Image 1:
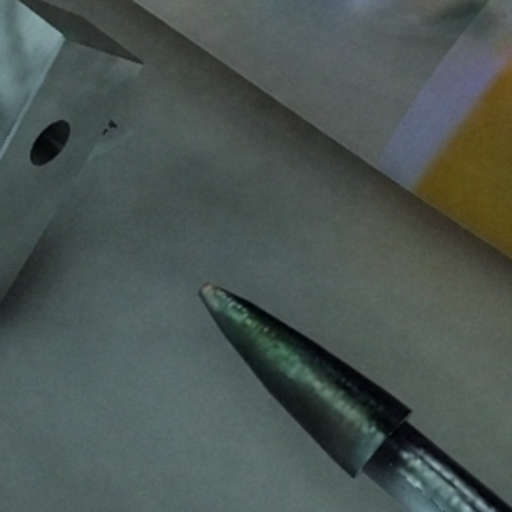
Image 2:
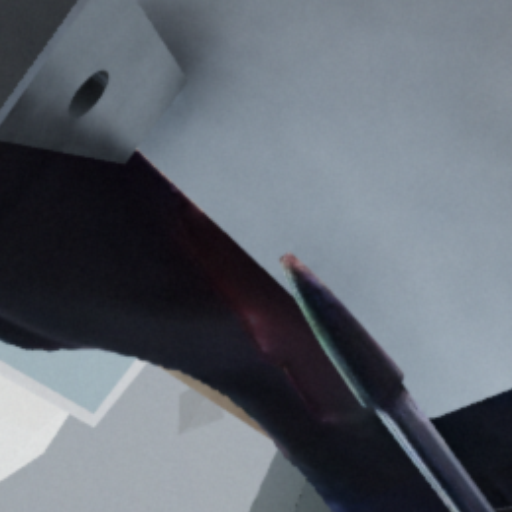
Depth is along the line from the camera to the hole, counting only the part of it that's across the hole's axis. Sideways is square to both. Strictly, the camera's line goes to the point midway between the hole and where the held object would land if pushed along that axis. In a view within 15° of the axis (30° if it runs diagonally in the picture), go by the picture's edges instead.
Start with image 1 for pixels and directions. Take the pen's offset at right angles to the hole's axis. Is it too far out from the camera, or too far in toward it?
Too far out from the camera, 1.5 mm.
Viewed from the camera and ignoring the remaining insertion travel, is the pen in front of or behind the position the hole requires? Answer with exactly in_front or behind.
behind
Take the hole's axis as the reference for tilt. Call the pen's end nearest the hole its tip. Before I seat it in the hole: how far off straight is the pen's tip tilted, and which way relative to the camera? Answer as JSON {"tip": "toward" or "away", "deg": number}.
{"tip": "away", "deg": 13}
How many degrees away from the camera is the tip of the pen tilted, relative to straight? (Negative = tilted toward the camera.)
13°
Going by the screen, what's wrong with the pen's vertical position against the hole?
It's low
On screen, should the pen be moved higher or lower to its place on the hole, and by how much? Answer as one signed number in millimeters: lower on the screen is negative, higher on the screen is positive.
+1.2 mm
